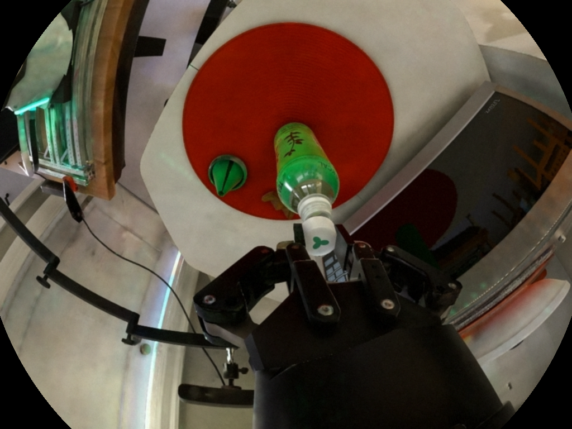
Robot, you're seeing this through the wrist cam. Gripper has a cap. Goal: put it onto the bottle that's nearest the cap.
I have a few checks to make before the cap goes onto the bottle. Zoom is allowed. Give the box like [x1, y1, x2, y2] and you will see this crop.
[260, 190, 360, 290]
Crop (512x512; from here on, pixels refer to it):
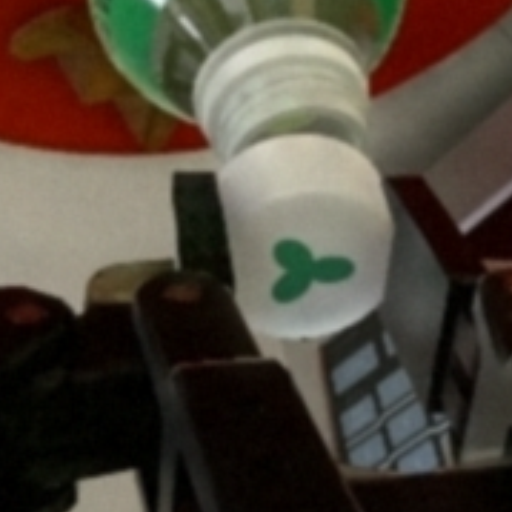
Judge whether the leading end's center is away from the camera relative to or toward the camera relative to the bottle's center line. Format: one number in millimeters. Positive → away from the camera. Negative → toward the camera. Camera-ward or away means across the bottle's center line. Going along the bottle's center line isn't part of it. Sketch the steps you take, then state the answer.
Leading end at [293, 208], bottle at [301, 163]
Gap along the axis ≈ 7.8 mm
Pushed straight on, it lands at [285, 176]
Its miss has a component of 8.3 px away from the camera
Scale that way ≈ 4.17 px/mm
Offset = 8.3 / 4.17 = 2.0 mm
Answer: 2.0
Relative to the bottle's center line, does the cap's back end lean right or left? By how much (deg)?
1 degree left
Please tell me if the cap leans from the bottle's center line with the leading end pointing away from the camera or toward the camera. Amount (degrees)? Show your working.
If it were straight, the cap would be seen about 46° from end-on
It's seen about 37° from end-on
Its back end leans 46 - 37 = 9° toward the camera, so its leading end points away from the camera
Answer: 9 degrees away
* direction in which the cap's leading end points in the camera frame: [-0.01, -0.53, 0.85]
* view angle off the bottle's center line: 44 degrees
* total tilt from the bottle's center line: 9 degrees
